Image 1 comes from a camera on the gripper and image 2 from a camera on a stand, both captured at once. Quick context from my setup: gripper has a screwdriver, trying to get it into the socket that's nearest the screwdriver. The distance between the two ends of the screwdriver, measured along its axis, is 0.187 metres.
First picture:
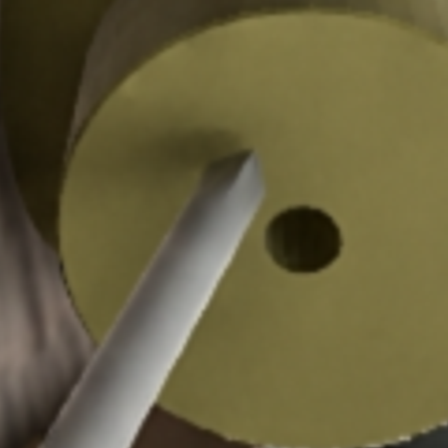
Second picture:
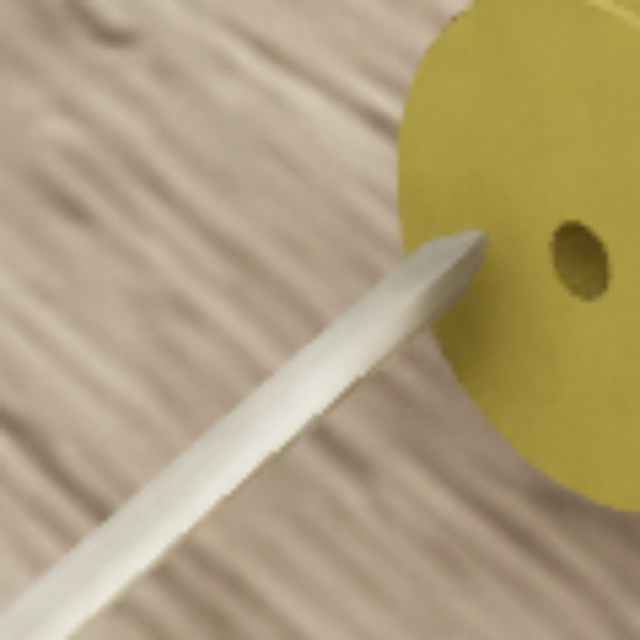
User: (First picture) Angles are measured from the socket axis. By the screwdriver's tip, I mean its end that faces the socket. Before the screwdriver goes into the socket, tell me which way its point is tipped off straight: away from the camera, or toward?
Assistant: Toward
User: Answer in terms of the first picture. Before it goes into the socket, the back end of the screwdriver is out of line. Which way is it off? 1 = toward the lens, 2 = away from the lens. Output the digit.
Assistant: 2
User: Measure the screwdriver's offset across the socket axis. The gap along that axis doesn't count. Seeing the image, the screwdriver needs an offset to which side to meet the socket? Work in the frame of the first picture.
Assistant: The right
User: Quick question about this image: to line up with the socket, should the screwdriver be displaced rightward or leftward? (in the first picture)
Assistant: It should be displaced rightward.
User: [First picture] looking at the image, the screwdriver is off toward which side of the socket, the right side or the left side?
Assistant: the left side
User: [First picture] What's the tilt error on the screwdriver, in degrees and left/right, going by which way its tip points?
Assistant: 15° right
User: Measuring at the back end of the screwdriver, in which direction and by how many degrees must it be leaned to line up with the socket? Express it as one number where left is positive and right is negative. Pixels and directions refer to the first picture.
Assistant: -15°
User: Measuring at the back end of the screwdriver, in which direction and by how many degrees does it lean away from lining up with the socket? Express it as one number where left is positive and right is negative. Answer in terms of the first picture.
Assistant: +15°
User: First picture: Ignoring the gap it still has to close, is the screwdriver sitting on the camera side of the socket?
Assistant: Yes
